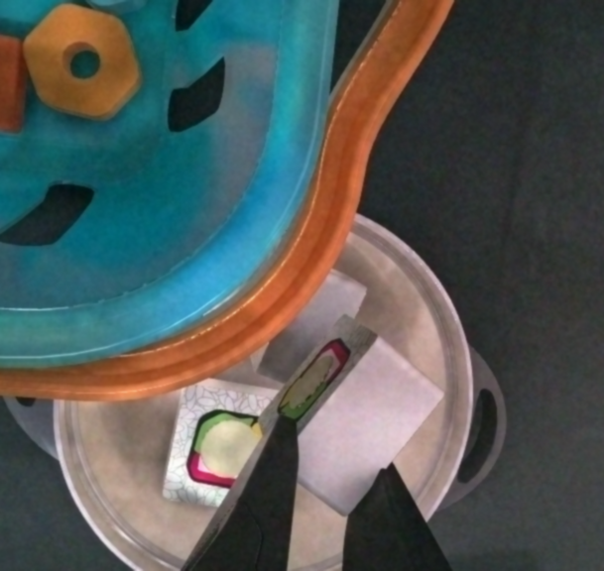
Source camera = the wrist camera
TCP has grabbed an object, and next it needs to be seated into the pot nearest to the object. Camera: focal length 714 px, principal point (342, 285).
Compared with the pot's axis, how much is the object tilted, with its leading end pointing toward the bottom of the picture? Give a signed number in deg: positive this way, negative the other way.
0

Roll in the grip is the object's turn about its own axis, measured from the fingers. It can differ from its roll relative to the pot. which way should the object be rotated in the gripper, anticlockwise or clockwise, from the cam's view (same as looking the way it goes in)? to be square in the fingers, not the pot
anticlockwise

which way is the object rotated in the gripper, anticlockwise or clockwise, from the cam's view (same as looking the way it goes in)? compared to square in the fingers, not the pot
clockwise

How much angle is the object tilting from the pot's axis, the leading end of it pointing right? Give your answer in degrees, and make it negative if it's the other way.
0

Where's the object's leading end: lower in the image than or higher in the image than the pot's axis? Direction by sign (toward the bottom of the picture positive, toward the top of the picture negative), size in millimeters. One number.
-5.4

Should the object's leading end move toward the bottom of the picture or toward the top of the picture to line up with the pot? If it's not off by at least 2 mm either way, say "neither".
down

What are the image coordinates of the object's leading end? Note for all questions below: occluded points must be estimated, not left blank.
(329, 388)

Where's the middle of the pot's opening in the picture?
(276, 407)

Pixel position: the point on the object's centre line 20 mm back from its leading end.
(346, 408)

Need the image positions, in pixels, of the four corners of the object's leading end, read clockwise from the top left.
(343, 313), (400, 360), (316, 463), (256, 418)

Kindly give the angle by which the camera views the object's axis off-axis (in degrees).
18

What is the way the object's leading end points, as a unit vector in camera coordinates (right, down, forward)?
[-0.21, -0.10, 0.97]

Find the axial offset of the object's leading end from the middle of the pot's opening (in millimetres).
3.8

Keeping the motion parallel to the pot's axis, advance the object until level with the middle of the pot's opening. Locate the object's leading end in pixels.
(327, 385)

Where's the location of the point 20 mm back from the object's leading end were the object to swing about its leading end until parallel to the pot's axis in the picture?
(346, 408)

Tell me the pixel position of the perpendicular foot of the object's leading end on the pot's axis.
(278, 411)
